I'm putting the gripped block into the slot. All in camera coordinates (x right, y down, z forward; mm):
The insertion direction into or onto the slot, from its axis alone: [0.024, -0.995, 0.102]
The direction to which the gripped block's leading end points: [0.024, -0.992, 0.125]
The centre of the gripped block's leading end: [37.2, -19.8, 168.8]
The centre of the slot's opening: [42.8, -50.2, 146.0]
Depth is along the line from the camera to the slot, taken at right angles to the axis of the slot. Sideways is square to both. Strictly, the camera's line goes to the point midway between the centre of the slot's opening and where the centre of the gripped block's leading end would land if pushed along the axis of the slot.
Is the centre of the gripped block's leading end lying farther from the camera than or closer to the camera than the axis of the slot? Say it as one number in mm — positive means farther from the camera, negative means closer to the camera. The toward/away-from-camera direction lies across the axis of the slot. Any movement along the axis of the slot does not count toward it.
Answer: 23.8
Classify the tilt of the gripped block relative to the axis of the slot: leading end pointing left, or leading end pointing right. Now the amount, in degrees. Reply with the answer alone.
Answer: 0 degrees
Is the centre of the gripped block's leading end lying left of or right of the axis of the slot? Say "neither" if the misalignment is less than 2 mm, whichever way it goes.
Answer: Left
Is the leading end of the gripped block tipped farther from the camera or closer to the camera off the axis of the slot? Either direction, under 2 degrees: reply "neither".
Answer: neither
